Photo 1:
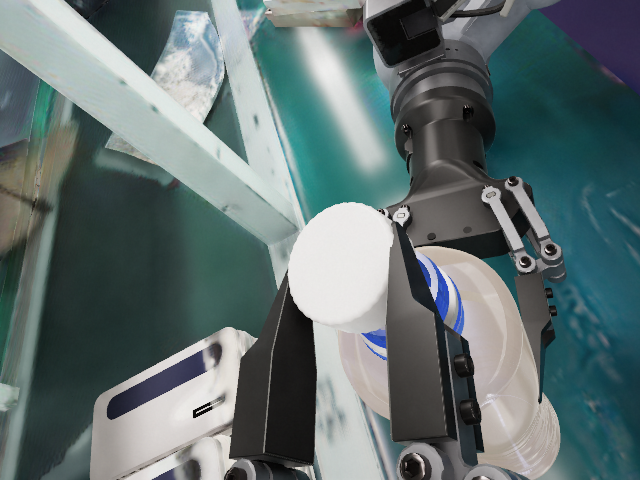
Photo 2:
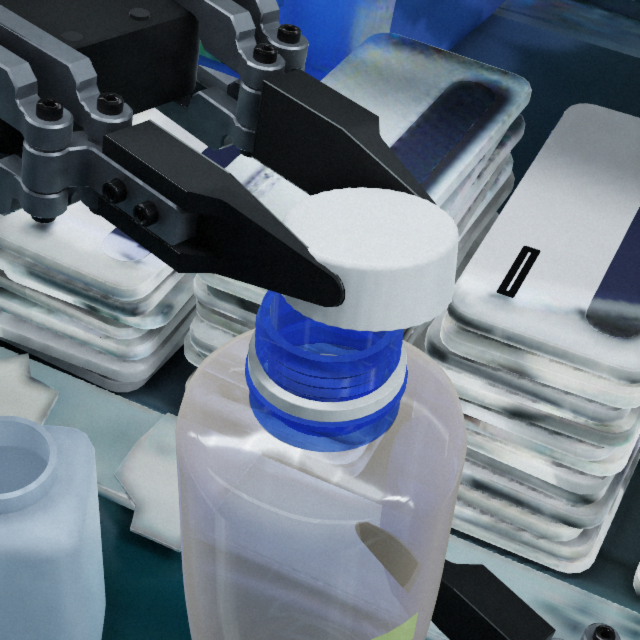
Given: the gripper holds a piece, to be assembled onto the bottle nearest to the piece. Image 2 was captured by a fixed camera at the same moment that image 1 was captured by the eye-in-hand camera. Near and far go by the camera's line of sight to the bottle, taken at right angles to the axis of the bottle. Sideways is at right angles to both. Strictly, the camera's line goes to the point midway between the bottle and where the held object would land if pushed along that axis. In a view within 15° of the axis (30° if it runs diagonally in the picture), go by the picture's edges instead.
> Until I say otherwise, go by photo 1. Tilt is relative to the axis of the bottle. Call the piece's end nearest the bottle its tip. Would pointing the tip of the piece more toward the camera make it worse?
No

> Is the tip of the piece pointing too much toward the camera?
No

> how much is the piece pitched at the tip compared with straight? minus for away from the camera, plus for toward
-3°

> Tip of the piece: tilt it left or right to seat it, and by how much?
Left by 12°

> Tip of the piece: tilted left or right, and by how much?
Right by 12°

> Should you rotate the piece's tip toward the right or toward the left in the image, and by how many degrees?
Toward the left, 12°

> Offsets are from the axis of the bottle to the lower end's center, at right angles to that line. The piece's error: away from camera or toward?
Away from the camera.

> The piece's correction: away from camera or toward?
Toward the camera.

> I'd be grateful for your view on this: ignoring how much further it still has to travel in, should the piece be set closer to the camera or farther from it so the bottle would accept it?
closer

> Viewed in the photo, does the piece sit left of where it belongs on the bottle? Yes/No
Yes

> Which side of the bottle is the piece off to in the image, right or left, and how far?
Left, 3 mm

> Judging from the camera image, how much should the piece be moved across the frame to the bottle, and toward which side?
3 mm toward the right
